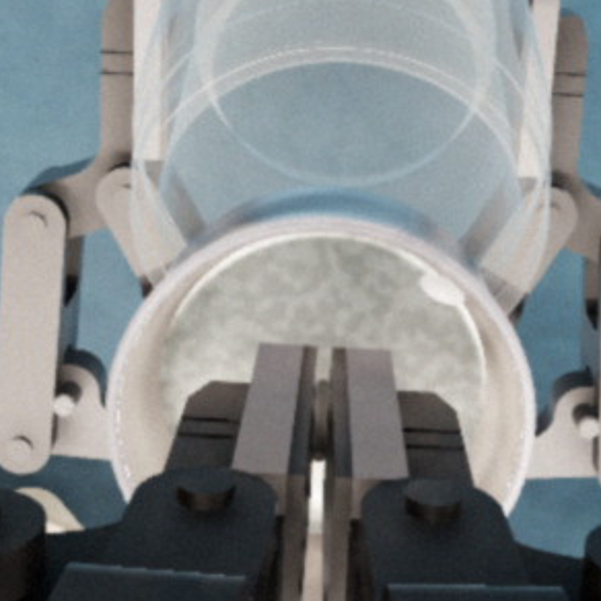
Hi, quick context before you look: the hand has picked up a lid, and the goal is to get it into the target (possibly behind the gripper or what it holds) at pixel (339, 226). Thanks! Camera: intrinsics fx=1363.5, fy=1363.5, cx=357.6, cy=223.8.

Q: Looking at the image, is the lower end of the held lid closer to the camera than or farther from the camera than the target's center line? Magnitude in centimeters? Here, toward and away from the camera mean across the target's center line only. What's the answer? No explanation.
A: 0.4 cm farther

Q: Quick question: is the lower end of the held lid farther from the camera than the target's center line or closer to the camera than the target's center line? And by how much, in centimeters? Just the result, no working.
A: 0.4 cm farther

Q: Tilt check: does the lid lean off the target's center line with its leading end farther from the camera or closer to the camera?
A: Farther

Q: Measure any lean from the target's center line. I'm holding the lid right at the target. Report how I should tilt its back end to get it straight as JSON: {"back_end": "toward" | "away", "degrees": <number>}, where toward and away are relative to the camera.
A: {"back_end": "away", "degrees": 19}

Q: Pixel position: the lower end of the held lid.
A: (324, 358)

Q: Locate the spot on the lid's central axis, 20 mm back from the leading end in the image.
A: (321, 419)

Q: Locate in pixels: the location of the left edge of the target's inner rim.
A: (153, 219)

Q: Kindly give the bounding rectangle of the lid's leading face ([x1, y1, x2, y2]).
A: [145, 185, 502, 519]

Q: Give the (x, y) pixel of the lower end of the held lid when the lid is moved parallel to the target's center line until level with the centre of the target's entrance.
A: (329, 246)

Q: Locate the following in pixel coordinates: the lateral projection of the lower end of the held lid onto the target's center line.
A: (335, 337)

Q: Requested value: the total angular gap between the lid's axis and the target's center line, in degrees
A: 19
